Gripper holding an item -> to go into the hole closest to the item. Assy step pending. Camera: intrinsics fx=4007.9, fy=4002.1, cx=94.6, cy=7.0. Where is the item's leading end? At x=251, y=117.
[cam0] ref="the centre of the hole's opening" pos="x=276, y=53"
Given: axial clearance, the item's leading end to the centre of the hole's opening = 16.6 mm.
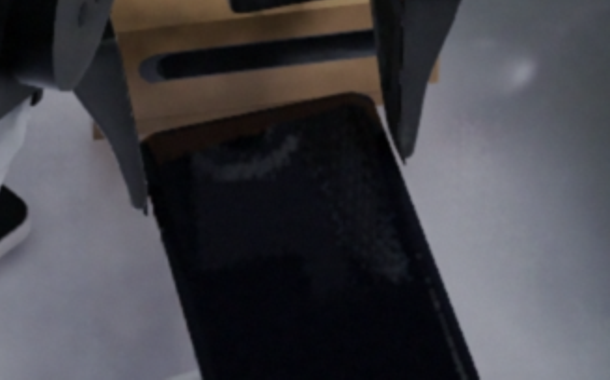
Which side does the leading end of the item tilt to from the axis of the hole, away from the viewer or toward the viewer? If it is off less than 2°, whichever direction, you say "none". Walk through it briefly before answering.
If it were straight, the item would be seen about 35° from end-on
It's seen about 36° from end-on
Its rear end leans 36 - 35 = 1° away from the viewer, so its leading end points toward the viewer
=> none
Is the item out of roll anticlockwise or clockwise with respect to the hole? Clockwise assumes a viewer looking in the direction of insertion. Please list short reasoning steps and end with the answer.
Across its leading end, its midline runs from x=144, y=139 to x=359, y=94
Matched to the hole, that would run from x=143, y=129 to x=359, y=104
So it's rolled about 6° anticlockwise
=> anticlockwise
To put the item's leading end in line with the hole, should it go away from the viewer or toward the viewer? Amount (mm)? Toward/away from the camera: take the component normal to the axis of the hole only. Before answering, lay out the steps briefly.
Leading end at x=251, y=117, hole at x=276, y=53
Gap along the axis ≈ 16.6 mm
Pushed straight in, it lands at x=241, y=88
Its miss has a component of 20.3 px away from the viewer
Scale that way ≈ 2.65 px/mm
Offset = 20.3 / 2.65 = 7.7 mm
=> toward, 7.7 mm
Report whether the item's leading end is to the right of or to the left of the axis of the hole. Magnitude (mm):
left, 14.1 mm
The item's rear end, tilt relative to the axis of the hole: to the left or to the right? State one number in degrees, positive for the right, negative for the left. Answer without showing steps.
-1
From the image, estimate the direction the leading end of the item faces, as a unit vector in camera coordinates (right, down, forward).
[-0.15, -0.53, 0.83]
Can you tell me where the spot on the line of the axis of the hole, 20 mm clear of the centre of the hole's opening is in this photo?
x=289, y=88
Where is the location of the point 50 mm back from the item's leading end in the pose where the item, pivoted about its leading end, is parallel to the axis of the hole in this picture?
x=284, y=208
